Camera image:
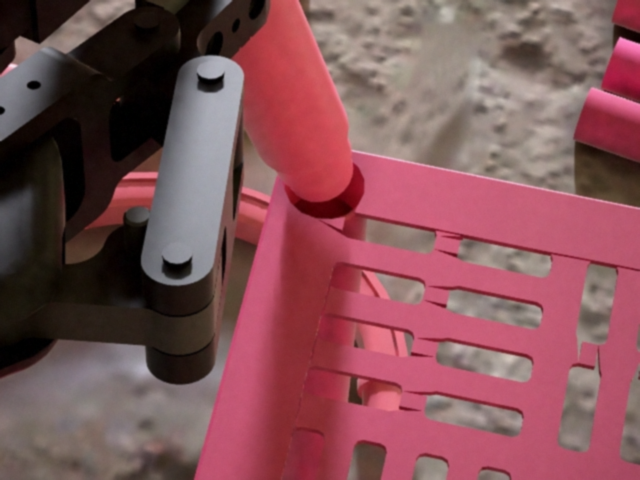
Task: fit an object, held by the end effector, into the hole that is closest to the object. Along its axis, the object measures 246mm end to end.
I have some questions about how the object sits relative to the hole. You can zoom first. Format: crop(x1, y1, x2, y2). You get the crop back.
crop(150, 20, 410, 280)
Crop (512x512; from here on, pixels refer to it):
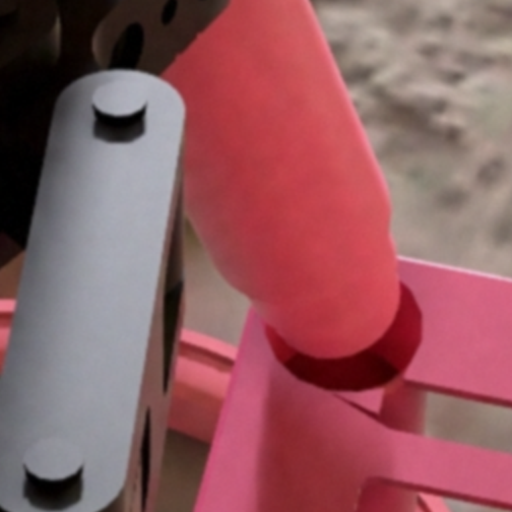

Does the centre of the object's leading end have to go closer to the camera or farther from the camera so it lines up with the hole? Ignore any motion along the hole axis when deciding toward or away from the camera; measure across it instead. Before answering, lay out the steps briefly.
Bottom at (334, 297), hole at (344, 325)
Gap along the axis ≈ 5.5 mm
Pushed straight in, it lands at (333, 319)
Its miss has a component of 5.3 px farther from the camera
Scale that way ≈ 6.23 px/mm
Offset = 5.3 / 6.23 = 0.9 mm
Answer: closer

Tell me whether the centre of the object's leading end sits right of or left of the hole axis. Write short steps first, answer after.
Bottom at (334, 297), hole at (344, 325)
Gap along the axis ≈ 5.5 mm
Pushed straight in, it lands at (333, 319)
Its miss has a component of 11.2 px left
Scale that way ≈ 7.38 px/mm
Offset = 11.2 / 7.38 = 1.5 mm
Answer: left

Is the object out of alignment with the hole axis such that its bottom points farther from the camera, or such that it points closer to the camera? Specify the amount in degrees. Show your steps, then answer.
Bottom at (334, 297)
50 mm back along its center line: (254, 128)
If it were straight, that would be at (349, 78)
The difference has a component of 48.1 px closer to the camera
At about 6.62 px/mm, that's 48.1 / 6.62 = 7.3 mm
Its top leans asin(7.3 / 50) = 8° that way, so its bottom points farther from the camera
Answer: 8° farther

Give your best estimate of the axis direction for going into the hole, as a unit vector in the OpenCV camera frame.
[-0.04, 0.51, 0.86]
